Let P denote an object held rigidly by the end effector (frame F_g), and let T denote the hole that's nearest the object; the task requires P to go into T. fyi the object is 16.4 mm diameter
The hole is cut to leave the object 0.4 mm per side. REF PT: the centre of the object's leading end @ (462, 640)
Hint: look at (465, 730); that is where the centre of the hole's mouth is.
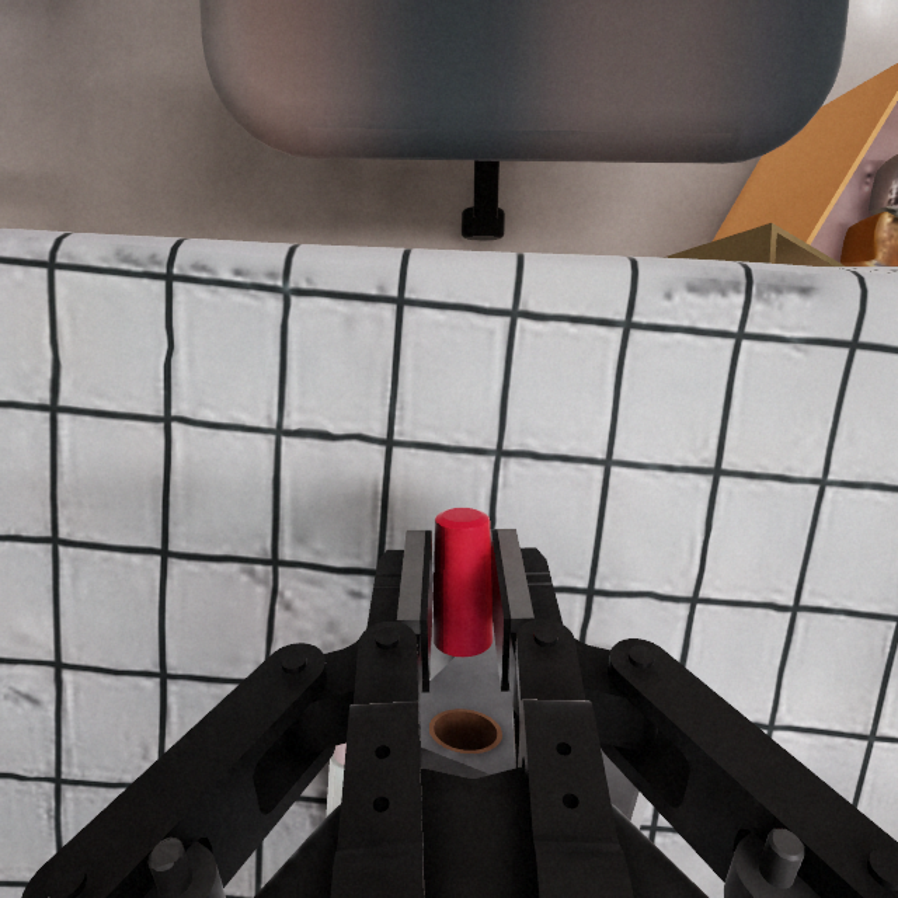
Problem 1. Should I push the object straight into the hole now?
No. Swing the object's back end 5° right and 7° to the far side, pivoting on its leading end. Move the object 3 mm right and 5 mm to the near side. Then slide it straight in.
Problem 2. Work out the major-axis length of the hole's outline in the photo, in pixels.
64 px
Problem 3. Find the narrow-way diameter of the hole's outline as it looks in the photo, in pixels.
38 px
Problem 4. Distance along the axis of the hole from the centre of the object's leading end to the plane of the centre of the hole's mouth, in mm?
23 mm
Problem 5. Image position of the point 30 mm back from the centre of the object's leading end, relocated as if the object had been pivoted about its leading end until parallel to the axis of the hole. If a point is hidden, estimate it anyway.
(473, 535)
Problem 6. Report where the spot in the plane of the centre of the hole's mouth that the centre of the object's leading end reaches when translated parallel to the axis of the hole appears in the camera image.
(455, 717)
